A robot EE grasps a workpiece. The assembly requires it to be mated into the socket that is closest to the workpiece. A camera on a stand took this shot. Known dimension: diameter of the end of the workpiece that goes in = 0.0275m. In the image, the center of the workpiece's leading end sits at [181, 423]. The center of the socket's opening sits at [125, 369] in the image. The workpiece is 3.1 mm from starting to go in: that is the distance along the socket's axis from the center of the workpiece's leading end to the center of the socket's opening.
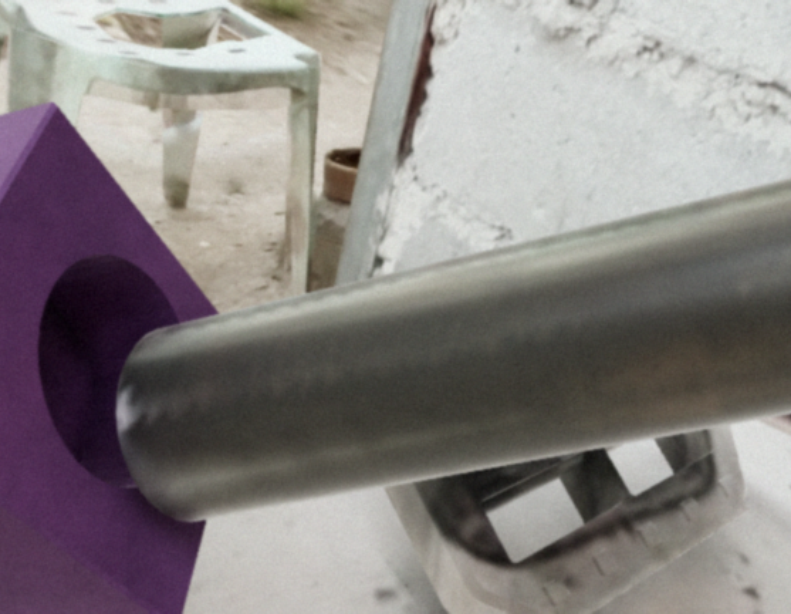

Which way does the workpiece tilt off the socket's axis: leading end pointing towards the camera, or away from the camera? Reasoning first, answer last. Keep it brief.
Leading end at [181, 423]
50 mm back along its center line: [517, 353]
If it were straight, that would be at [523, 364]
The difference has a component of 2.7 px towards the camera
At about 1.53 px/mm, that's 2.7 / 1.53 = 1.8 mm
Its rear end leans asin(1.8 / 50) = 2° that way, so its leading end points away from the camera
=> Away

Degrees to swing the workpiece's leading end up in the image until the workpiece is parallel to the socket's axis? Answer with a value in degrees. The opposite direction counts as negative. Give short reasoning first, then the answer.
Leading end at [181, 423]
50 mm back along its center line: [517, 353]
If it were straight, that would be at [523, 364]
The difference has a component of 12.5 px up in the image
At about 7.69 px/mm, that's 12.5 / 7.69 = 1.6 mm
Its rear end leans asin(1.6 / 50) = 2° that way, so its leading end points down in the image
=> 2

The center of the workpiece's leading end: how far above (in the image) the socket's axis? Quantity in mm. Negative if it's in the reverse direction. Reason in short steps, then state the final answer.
Leading end at [181, 423], socket at [125, 369]
Gap along the axis ≈ 3.1 mm
Pushed straight in, it lands at [162, 426]
Its miss has a component of 63.0 px down in the image
Scale that way ≈ 7.2 px/mm
Offset = 63.0 / 7.2 = 8.8 mm
=> -8.8

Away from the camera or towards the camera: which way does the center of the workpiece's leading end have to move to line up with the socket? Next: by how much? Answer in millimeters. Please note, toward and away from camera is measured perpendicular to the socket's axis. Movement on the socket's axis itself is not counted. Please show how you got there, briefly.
Leading end at [181, 423], socket at [125, 369]
Gap along the axis ≈ 3.1 mm
Pushed straight in, it lands at [162, 426]
Its miss has a component of 26.7 px away from the camera
Scale that way ≈ 4.45 px/mm
Offset = 26.7 / 4.45 = 6.0 mm
=> Towards, 6.0 mm
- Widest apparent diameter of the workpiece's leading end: 196 px
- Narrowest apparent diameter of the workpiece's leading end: 120 px
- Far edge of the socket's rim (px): [190, 361]
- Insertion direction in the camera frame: [-0.97, 0.18, 0.18]
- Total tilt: 3°
